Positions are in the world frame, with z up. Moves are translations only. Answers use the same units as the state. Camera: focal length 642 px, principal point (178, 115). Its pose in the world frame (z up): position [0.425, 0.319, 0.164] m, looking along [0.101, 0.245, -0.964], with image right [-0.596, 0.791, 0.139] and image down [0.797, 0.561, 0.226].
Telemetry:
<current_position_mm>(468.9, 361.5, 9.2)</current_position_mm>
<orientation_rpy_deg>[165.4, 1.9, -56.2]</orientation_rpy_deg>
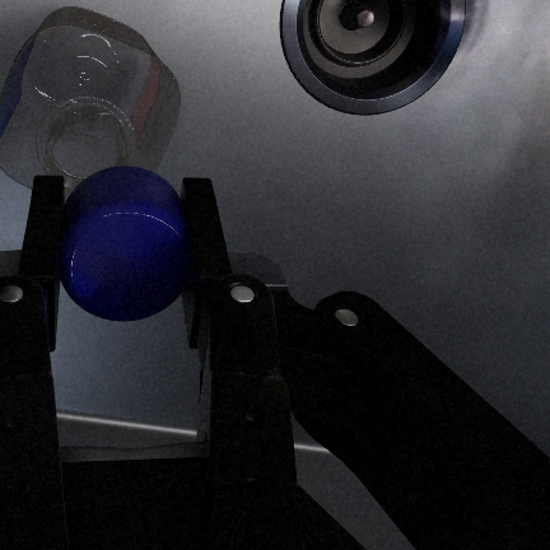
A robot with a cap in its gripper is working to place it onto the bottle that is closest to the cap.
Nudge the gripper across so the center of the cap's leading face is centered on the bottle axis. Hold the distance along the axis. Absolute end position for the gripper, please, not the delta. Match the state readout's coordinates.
(468.9, 350.3, 9.2)
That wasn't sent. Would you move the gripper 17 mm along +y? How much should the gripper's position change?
(0.0, 17.0, 0.0)
